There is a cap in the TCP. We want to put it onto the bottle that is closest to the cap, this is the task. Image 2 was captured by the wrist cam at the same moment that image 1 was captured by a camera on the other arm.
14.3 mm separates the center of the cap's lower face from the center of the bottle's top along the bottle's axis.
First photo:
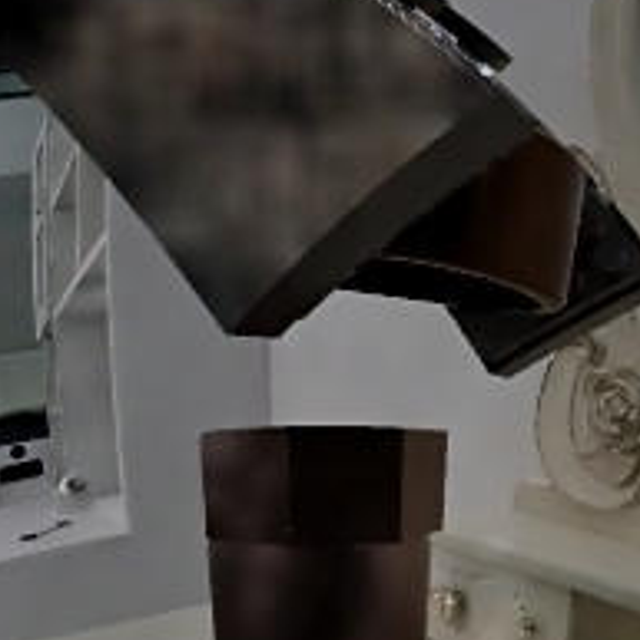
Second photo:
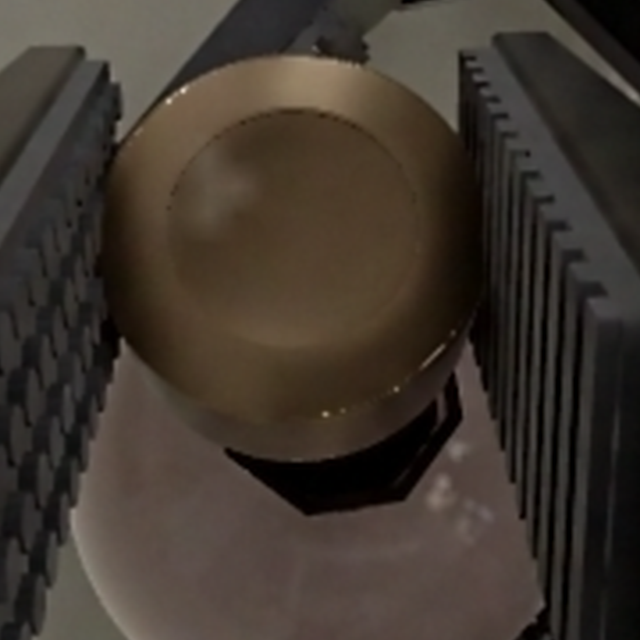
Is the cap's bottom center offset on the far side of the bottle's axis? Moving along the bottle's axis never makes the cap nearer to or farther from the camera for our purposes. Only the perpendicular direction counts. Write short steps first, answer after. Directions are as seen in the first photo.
Bottom at [398, 282], bottle at [318, 425]
Gap along the axis ≈ 14.3 mm
Pushed straight on, it lands at [397, 426]
Its miss has a component of 0.1 px towards the camera
Scale that way ≈ 0.07 px/mm
Offset = 0.1 / 0.07 = 1.4 mm
=> no
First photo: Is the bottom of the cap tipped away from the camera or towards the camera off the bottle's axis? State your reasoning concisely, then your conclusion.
If it were straight, the cap would be seen about 103° from end-on
It's seen about 98° from end-on
Its back end leans 103 - 98 = 5° towards the camera, so its bottom points away from the camera
=> away
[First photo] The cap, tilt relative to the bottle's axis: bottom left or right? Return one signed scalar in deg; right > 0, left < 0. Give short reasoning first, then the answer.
Bottom at [398, 282]
10 mm back along its center line: [412, 187]
If it were straight, that would be at [398, 189]
The difference has a component of 13.5 px right
At about 11.44 px/mm, that's 13.5 / 11.44 = 1.2 mm
Its back end leans asin(1.2 / 10) = 7° that way, so its bottom points left
=> -7
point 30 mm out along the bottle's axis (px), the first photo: [315, 144]
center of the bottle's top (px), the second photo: [338, 386]
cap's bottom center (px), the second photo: [297, 289]
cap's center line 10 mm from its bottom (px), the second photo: [294, 247]
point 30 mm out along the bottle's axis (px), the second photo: [343, 340]
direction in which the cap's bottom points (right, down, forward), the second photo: [0.00, 0.36, 0.93]
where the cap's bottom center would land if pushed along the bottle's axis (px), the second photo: [301, 317]
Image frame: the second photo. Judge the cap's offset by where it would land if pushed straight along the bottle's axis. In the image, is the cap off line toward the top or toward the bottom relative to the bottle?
Toward the top
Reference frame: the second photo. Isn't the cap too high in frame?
Yes
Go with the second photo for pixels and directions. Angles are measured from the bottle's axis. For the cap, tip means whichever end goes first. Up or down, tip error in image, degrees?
Down 8°
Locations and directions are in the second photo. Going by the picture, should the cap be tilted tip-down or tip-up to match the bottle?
tip-up
